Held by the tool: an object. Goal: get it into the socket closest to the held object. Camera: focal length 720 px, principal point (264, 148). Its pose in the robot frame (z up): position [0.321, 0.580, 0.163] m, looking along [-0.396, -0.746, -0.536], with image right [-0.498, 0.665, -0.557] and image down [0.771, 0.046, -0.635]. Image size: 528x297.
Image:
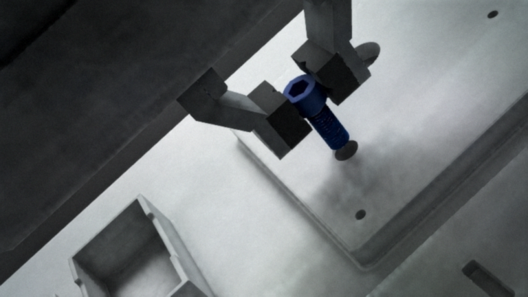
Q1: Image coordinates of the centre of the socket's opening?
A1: (346, 150)
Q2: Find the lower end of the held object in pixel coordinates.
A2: (339, 141)
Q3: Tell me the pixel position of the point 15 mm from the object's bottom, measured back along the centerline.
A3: (318, 114)
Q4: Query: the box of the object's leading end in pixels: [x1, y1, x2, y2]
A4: [329, 132, 350, 150]
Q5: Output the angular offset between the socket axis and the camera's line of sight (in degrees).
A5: 53
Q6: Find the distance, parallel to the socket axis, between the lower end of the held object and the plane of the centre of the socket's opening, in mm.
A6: 2.2 mm
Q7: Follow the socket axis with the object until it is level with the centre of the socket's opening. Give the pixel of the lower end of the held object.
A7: (343, 145)
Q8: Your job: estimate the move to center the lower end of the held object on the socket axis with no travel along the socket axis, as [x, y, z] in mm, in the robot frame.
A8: [2.1, 2.7, 0.0]
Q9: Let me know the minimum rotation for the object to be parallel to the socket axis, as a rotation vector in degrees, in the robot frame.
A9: [4, -2, 0]
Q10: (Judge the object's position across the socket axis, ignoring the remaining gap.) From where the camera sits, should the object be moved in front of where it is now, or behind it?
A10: in front
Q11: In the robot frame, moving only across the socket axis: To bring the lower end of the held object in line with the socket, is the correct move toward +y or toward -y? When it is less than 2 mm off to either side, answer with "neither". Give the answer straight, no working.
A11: +y
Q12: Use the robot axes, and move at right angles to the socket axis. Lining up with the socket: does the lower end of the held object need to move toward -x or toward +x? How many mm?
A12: 2.1 mm +x
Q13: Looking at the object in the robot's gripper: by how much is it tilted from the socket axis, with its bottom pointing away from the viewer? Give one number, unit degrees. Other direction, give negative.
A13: 4
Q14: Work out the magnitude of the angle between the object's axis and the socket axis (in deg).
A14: 4
